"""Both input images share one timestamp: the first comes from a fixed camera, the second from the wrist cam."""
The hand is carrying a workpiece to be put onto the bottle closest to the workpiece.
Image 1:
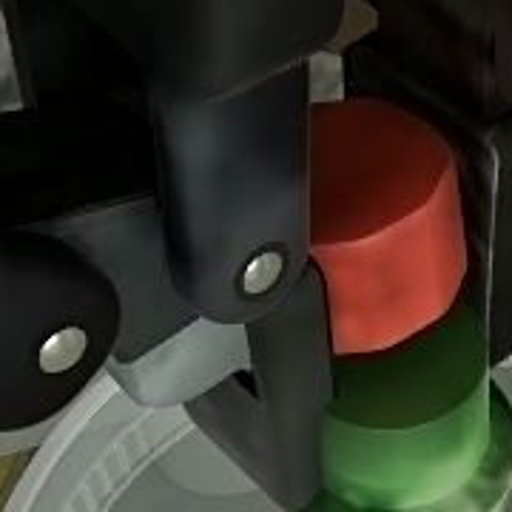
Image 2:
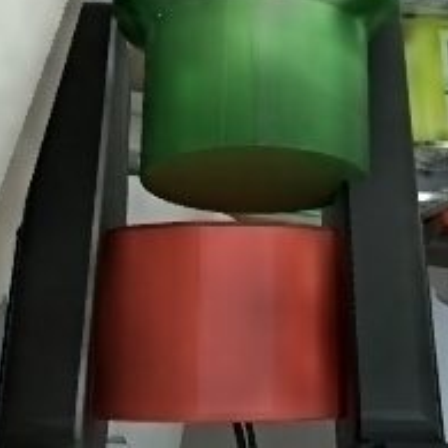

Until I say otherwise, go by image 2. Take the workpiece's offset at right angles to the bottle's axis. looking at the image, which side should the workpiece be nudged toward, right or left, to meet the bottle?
right
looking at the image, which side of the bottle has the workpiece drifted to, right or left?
left
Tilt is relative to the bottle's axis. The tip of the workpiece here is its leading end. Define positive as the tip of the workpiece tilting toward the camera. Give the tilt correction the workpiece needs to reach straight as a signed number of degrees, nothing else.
-8
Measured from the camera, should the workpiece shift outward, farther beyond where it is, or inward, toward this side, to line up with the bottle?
Inward
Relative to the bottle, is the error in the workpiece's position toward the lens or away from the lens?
Away from the lens
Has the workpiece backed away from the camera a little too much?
Yes
